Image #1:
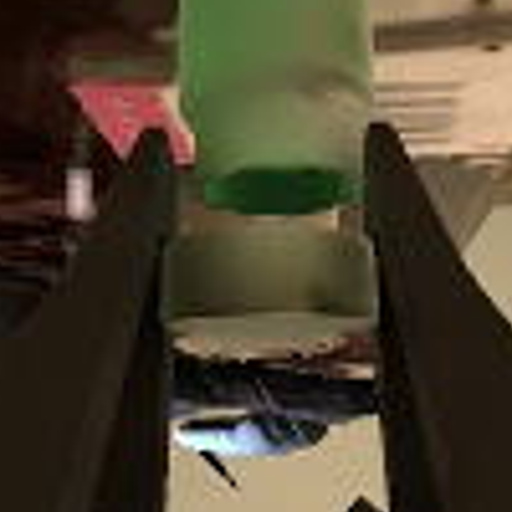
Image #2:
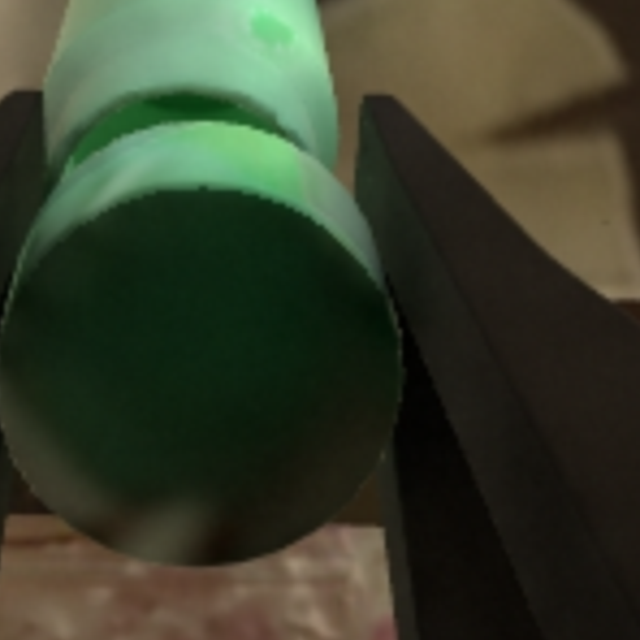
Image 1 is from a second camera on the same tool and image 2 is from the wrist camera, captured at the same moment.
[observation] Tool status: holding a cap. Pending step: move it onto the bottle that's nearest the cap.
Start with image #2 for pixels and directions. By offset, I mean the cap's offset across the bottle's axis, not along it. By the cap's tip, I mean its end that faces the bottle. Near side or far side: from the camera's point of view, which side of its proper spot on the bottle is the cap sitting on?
Far side

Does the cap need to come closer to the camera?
Yes.

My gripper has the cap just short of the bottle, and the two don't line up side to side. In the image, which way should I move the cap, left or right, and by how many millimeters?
Left, 1.6 mm

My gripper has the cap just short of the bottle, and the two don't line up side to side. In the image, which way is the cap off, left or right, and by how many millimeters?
Right, 1.6 mm

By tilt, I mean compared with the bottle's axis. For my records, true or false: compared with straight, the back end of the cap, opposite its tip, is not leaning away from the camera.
True
